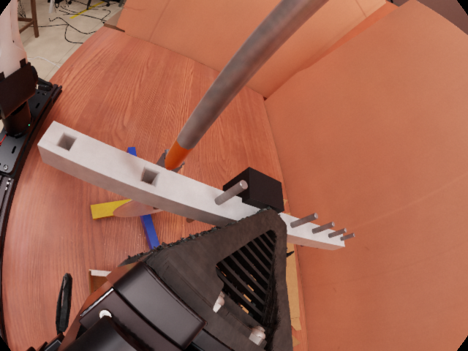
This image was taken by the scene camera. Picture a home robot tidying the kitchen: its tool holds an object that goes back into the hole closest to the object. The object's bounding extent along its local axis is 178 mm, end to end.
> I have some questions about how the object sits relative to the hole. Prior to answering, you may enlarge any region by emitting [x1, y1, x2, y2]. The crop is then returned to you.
[100, 110, 250, 260]
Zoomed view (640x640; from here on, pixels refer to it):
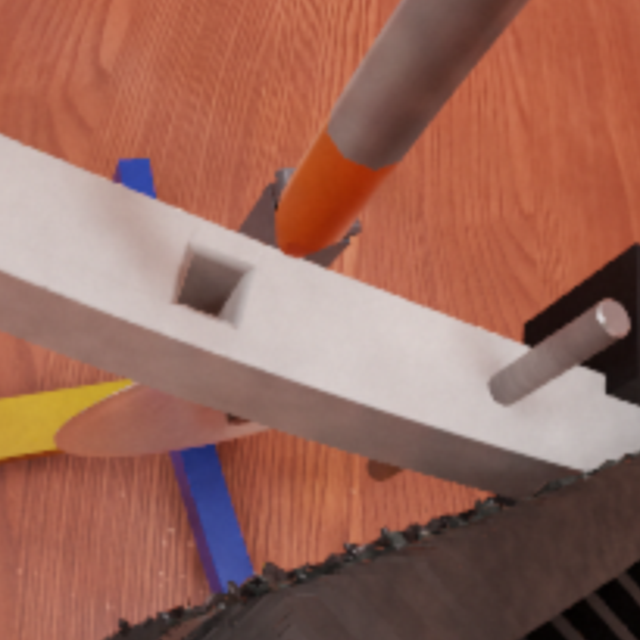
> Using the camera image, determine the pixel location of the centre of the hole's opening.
[213, 284]
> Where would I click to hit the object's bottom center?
[293, 244]
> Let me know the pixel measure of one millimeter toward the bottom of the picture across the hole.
8.9
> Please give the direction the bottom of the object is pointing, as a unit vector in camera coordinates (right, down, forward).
[-0.57, 0.45, 0.69]
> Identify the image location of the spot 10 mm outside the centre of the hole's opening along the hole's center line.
[240, 236]
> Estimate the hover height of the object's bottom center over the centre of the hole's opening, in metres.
0.0222 m
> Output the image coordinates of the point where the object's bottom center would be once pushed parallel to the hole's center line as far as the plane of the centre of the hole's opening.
[219, 351]
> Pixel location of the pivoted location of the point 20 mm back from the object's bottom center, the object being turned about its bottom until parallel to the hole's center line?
[414, 81]
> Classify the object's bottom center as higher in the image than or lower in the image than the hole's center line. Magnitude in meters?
Lower, 0.0067 m
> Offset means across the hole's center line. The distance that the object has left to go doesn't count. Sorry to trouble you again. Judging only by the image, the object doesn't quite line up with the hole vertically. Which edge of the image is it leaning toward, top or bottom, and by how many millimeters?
Bottom, 6.7 mm
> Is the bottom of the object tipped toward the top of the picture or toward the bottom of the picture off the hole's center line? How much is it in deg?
Down, 1°
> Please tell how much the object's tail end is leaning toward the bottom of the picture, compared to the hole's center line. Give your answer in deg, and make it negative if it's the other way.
-1
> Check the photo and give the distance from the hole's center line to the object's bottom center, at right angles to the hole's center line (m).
0.0071 m
